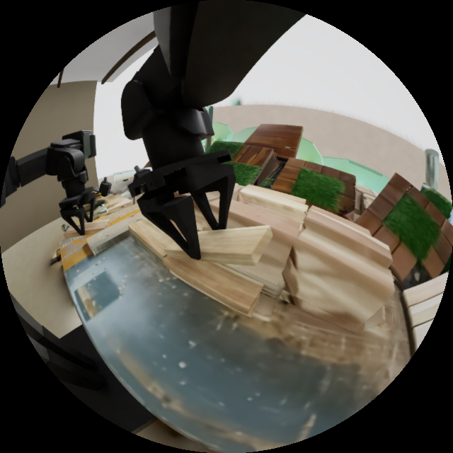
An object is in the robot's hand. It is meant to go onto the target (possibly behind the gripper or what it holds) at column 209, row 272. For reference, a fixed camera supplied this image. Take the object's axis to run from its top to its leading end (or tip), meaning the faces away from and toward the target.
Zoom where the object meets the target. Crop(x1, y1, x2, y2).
crop(150, 190, 320, 360)
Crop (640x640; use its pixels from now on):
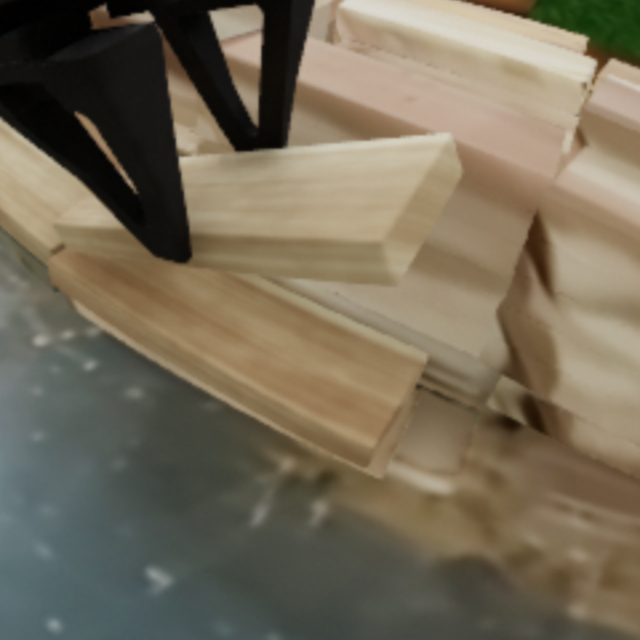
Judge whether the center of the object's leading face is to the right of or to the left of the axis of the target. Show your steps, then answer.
Leading end at x=229, y=223, target at x=222, y=309
Gap along the axis ≈ 41.4 mm
Pushed straight on, it lands at x=228, y=309
Its miss has a component of 6.1 px to the right
Scale that way ≈ 2.69 px/mm
Offset = 6.1 / 2.69 = 2.3 mm
So: Right
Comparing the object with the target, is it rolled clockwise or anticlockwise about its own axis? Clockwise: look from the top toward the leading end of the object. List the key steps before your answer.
Across its leading end, its midline runs from x=183, y=268 to x=269, y=183
Matched to the target, that would run from x=184, y=268 to x=267, y=183
So it's rolled about 2° clockwise
So: Clockwise
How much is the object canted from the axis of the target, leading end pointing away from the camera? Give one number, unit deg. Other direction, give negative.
-11
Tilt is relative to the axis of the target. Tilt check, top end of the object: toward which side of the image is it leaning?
Left
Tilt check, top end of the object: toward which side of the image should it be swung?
Right
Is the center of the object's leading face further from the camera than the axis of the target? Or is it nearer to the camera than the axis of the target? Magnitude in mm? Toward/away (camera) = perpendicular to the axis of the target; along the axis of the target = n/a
Further, 0.3 mm
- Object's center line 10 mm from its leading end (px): x=216, y=197
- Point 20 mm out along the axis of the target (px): x=222, y=270
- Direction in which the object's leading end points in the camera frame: [0.37, 0.86, 0.34]
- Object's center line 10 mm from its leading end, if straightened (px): x=229, y=198
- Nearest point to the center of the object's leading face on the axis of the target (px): x=222, y=223
